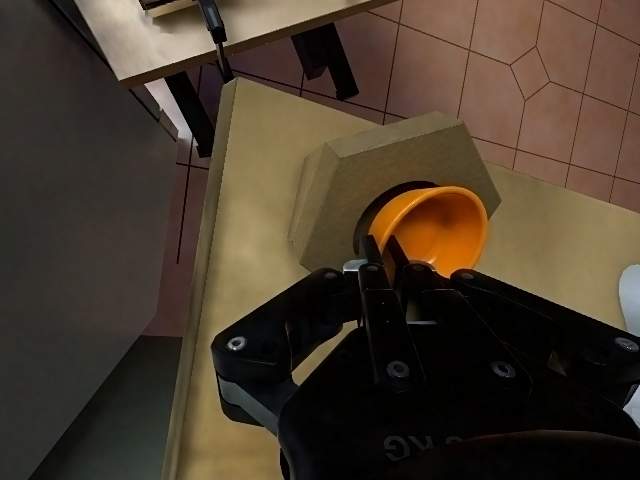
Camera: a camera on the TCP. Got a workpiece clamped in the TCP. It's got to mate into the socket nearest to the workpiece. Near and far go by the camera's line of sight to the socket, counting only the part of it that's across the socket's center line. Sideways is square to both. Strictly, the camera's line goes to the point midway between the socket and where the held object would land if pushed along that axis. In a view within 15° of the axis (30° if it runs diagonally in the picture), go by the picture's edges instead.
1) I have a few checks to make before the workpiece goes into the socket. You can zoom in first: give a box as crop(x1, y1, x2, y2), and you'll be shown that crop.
crop(300, 130, 510, 340)
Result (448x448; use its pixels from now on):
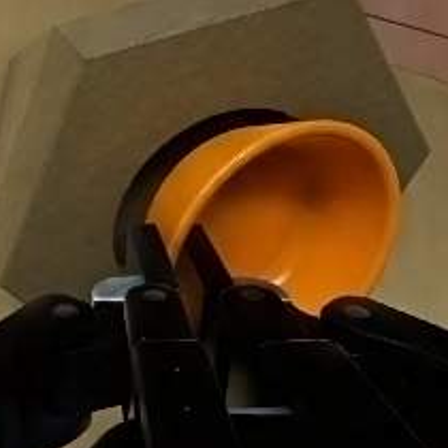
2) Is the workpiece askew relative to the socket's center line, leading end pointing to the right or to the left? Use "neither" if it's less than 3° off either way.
left
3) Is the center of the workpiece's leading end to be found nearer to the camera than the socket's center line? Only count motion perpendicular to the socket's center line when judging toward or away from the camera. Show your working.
Leading end at x=226, y=222, socket at x=222, y=217
Gap along the axis ≈ 6.2 mm
Pushed straight in, it lands at x=217, y=212
Its miss has a component of 7.3 px nearer to the camera
Scale that way ≈ 2.32 px/mm
Offset = 7.3 / 2.32 = 3.1 mm
Answer: yes
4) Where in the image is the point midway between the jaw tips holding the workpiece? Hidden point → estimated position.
x=162, y=253
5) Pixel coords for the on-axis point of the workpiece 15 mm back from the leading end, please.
x=258, y=243
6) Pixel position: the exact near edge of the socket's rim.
x=160, y=147
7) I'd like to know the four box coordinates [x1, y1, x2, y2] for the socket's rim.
[112, 108, 328, 306]
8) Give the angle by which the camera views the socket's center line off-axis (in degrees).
44
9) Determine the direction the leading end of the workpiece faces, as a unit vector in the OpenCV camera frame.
[-0.35, -0.41, 0.84]
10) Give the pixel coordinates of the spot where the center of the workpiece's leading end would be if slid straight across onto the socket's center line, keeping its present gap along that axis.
x=232, y=227
